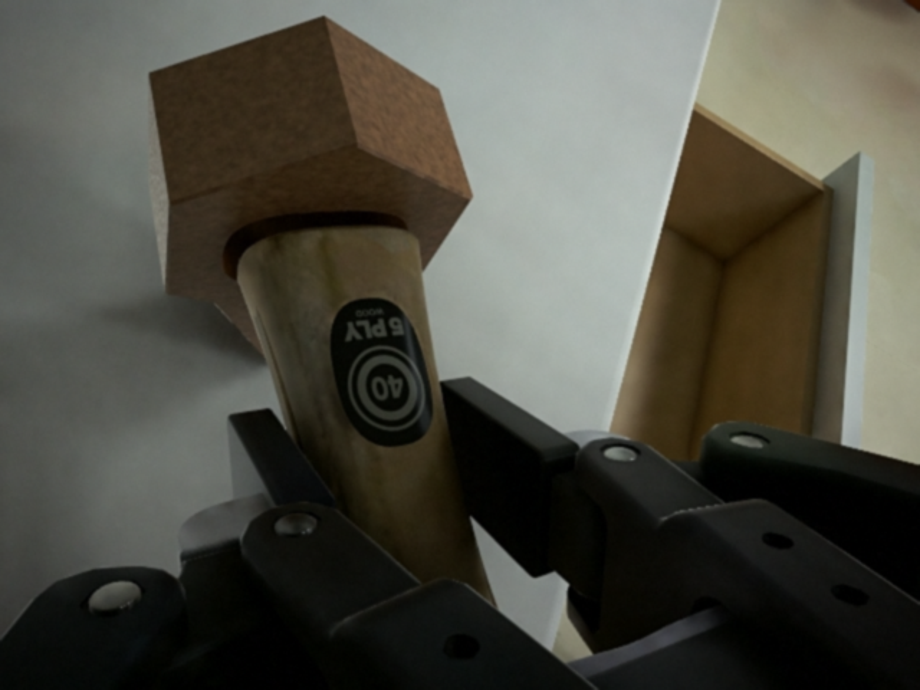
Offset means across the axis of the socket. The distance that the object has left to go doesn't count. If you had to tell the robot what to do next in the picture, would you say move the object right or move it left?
I'd say move it left.

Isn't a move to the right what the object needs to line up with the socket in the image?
No

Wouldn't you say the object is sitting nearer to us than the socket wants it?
Yes
